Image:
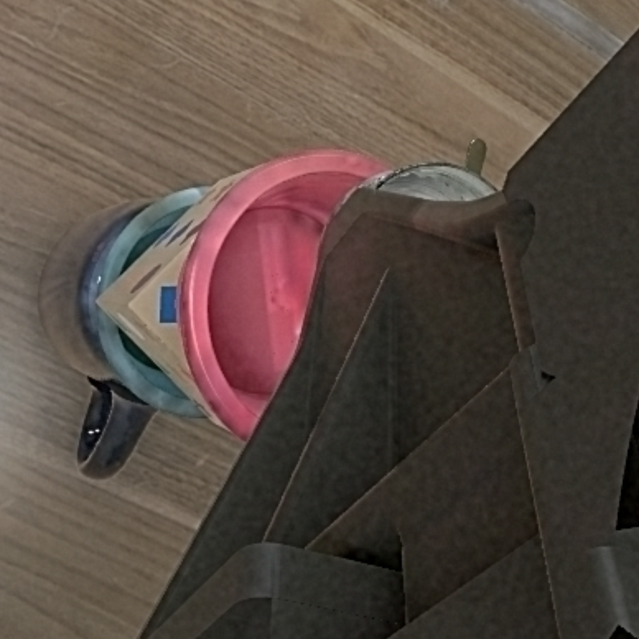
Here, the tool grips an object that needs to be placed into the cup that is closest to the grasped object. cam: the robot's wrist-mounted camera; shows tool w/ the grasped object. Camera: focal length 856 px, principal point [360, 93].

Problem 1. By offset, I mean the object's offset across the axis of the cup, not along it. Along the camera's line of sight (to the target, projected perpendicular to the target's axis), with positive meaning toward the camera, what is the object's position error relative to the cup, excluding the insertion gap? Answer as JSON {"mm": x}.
{"mm": 2.8}

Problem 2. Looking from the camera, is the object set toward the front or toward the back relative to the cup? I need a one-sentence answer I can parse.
It is set toward the front.
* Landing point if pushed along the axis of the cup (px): [325, 270]
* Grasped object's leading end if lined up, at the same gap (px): [416, 306]

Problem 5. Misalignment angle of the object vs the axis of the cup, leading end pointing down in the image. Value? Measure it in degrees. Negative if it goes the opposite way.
-1.9

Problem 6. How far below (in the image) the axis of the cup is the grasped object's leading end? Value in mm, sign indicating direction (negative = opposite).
-7.1

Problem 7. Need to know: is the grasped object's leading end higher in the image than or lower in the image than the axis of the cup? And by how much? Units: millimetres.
Higher, 7.1 mm
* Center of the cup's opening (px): [335, 301]

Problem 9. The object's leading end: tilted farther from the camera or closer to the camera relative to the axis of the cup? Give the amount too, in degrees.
Farther, 1.0 degrees
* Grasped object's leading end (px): [403, 267]
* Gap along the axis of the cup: 38.4 mm
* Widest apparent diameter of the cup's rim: 269 px
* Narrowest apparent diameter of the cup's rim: 239 px
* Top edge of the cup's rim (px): [338, 171]
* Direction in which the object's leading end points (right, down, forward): [-0.41, 0.16, 0.90]
